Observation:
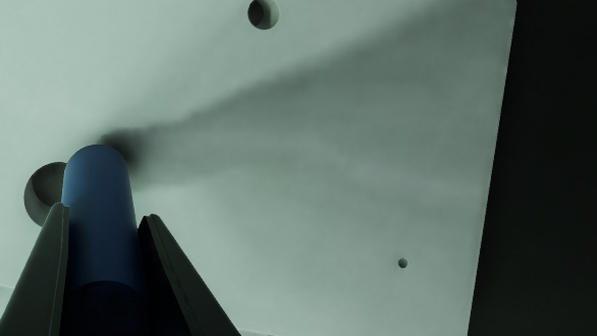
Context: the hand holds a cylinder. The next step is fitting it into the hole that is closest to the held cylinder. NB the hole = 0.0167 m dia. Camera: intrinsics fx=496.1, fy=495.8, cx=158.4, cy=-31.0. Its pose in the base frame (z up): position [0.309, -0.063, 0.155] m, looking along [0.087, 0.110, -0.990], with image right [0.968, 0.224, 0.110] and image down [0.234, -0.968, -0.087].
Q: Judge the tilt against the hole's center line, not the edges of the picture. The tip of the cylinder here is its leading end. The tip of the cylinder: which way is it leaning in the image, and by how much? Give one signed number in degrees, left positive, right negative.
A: 3°
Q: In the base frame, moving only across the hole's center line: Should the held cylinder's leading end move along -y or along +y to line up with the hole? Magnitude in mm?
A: 8.8 mm -y
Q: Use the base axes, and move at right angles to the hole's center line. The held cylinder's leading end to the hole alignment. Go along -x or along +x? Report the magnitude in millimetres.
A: 8.2 mm -x
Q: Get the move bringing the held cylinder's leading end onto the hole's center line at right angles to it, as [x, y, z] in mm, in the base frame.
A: [-8.2, -8.8, 0.0]
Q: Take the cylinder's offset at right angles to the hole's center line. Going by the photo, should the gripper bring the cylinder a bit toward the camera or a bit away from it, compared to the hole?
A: A bit away from the camera, 8.1 mm.
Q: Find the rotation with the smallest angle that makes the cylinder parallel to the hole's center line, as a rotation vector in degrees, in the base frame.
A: [-9, -4, 0]
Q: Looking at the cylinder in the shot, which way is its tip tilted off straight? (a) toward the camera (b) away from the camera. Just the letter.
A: a
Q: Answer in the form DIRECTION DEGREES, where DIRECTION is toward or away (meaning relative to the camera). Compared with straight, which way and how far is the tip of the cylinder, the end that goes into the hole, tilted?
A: toward 9
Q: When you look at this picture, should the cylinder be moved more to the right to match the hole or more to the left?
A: left
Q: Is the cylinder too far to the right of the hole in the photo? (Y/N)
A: Y
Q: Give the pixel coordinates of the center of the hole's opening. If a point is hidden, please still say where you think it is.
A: (57, 195)
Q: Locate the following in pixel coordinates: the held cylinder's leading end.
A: (96, 174)
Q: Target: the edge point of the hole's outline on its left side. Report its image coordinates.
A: (24, 192)
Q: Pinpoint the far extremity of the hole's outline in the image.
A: (52, 229)
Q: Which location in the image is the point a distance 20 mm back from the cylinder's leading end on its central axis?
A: (97, 220)
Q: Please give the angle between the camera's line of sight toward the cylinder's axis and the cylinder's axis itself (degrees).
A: 27
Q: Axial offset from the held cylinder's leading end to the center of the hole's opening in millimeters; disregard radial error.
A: 5.2 mm
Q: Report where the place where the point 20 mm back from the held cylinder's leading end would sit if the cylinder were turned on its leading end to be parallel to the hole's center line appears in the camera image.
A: (94, 204)
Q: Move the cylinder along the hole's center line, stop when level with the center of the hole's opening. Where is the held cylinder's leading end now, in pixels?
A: (96, 167)
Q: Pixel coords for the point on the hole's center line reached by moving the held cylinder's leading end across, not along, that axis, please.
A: (55, 203)
